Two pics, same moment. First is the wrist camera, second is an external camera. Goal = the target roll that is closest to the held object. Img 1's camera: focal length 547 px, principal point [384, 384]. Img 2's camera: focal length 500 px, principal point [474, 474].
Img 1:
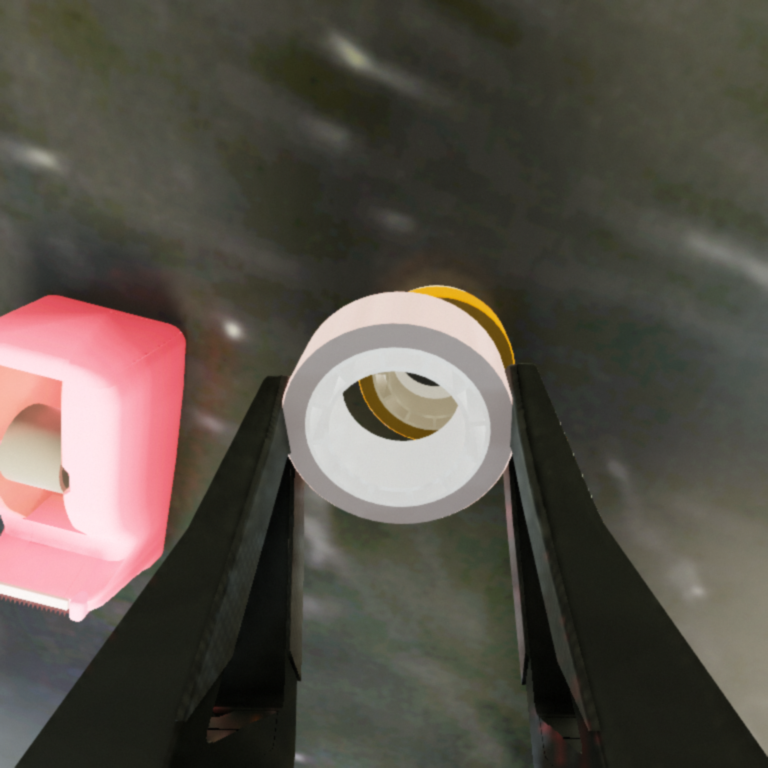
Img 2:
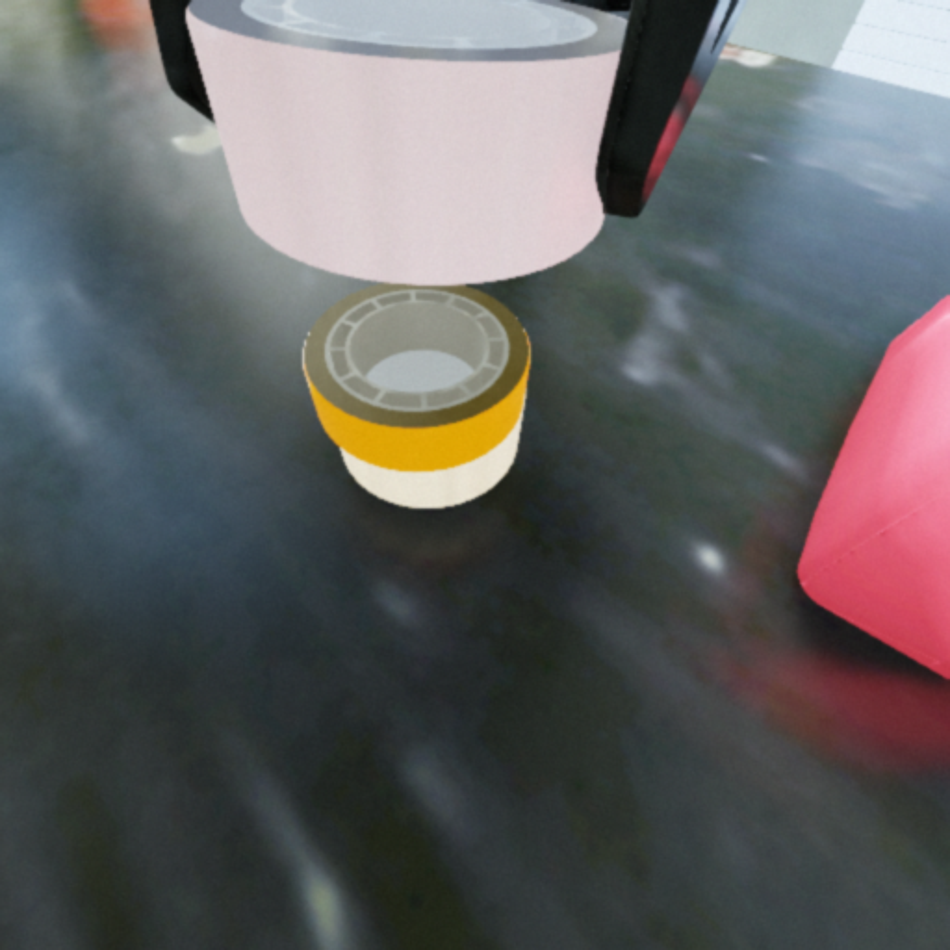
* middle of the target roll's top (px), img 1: [435, 373]
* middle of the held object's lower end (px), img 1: [401, 390]
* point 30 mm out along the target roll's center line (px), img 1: [434, 420]
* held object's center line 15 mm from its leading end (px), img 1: [397, 426]
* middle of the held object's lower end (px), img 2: [427, 196]
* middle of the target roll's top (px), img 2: [417, 343]
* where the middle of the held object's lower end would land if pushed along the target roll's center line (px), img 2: [435, 381]
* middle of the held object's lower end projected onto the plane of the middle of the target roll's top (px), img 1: [408, 346]
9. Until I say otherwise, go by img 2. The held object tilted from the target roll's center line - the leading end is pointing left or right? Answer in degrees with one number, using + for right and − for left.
-2
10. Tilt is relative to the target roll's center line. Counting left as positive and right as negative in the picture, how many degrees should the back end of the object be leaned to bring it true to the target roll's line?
2°
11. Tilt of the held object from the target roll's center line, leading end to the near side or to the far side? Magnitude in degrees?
near side, 5°
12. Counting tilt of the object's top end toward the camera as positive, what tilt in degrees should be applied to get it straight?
5°
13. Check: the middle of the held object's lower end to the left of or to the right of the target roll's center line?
right
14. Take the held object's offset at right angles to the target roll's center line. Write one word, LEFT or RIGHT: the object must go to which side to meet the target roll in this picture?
LEFT
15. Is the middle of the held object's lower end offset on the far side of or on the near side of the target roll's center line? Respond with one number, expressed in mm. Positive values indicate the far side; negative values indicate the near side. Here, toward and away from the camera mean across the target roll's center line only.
-10
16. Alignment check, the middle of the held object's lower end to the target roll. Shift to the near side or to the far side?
far side
